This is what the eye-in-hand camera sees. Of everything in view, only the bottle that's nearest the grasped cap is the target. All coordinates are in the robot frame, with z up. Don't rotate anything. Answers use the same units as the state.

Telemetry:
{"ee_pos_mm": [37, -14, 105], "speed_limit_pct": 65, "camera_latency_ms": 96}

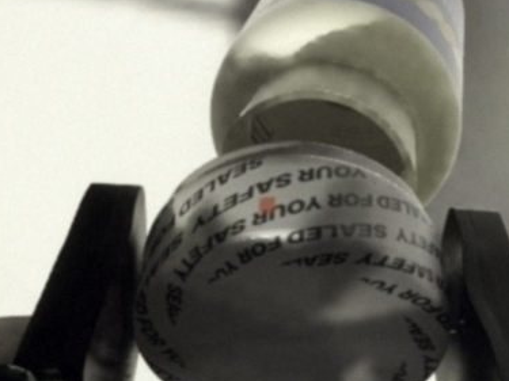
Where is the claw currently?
[37, -14, 105]
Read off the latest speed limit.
65%
